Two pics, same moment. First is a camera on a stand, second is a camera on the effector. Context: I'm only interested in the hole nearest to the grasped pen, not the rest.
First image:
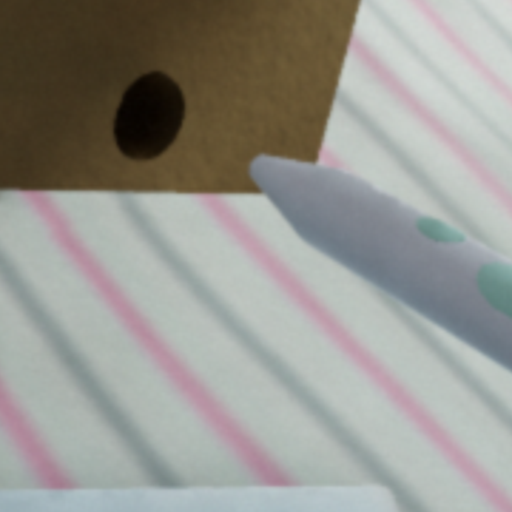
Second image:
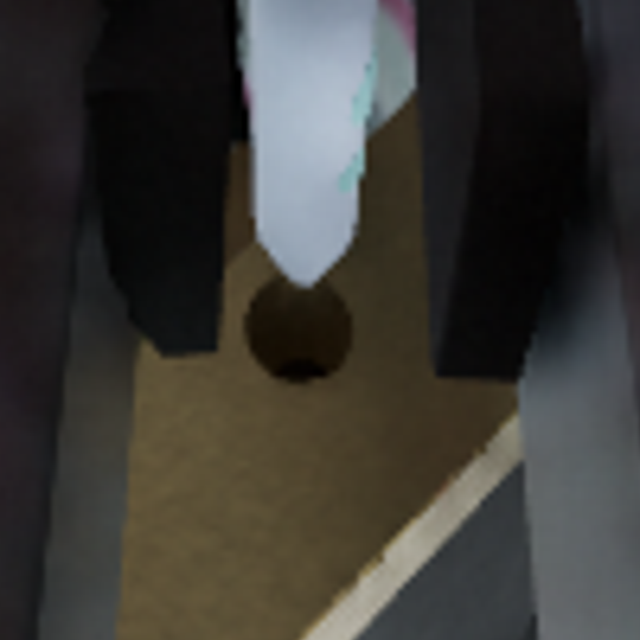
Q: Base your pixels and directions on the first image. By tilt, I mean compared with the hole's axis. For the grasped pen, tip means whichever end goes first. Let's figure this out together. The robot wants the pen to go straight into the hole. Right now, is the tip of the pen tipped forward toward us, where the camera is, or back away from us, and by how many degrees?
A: Back away from us, 3 degrees.
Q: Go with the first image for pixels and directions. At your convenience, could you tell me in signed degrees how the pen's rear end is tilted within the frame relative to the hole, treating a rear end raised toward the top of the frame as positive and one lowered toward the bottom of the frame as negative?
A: -3°
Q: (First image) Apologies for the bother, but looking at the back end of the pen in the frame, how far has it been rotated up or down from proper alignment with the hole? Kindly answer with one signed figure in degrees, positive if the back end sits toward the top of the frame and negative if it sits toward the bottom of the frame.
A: -3°
